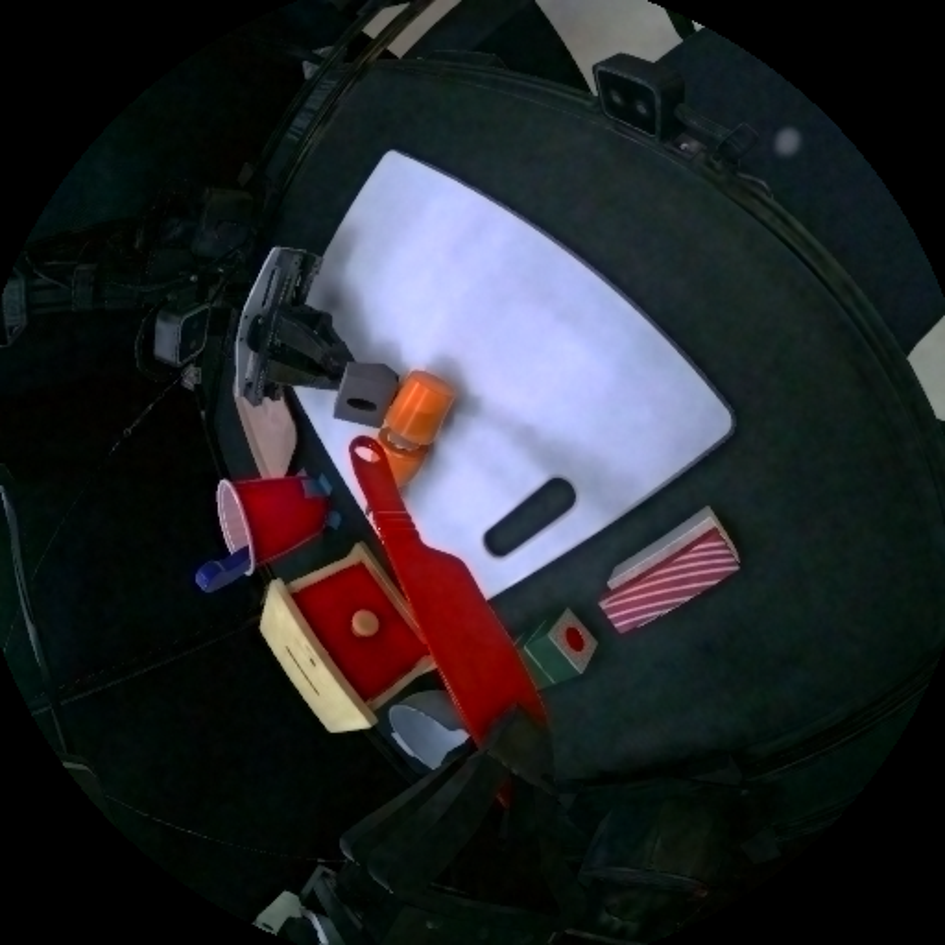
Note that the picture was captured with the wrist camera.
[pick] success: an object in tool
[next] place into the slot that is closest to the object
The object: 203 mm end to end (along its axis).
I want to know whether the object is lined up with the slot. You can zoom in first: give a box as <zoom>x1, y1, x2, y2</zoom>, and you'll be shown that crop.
<zoom>250, 340, 480, 570</zoom>
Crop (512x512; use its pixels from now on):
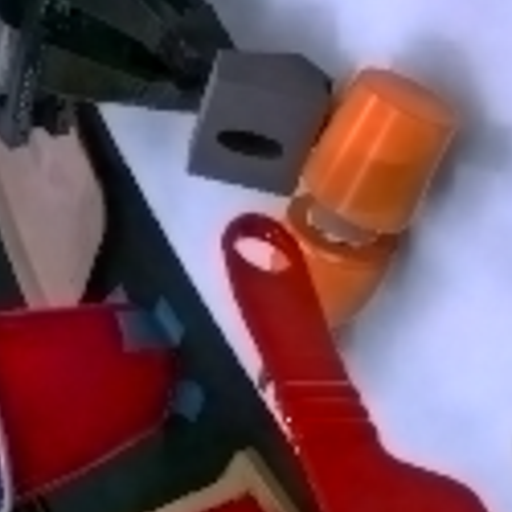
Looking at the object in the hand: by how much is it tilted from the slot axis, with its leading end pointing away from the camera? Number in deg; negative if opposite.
-3
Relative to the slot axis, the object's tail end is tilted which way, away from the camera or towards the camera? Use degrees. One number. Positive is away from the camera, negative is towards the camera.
3
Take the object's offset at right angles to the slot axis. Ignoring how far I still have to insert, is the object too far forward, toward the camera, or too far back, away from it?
It's too far forward.
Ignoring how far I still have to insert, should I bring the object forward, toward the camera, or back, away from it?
I should bring it back.
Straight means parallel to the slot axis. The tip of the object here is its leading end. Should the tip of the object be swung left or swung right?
It should be swung right.
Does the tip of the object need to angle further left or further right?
Further right
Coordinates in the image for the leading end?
(248, 220)
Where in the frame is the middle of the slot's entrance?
(251, 144)
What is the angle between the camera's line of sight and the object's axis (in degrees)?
41
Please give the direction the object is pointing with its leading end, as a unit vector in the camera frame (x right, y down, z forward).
[-0.48, -0.67, 0.57]
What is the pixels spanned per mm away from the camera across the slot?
2.6
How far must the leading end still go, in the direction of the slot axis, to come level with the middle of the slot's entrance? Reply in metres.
Can't tell exactly at this size: roughly 0.0390 to 0.0660 m. A closer look would settle it.
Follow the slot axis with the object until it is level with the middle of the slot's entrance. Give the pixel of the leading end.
(247, 135)
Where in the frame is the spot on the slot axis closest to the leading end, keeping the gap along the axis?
(253, 230)
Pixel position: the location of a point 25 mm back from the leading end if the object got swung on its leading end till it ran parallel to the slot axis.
(250, 278)
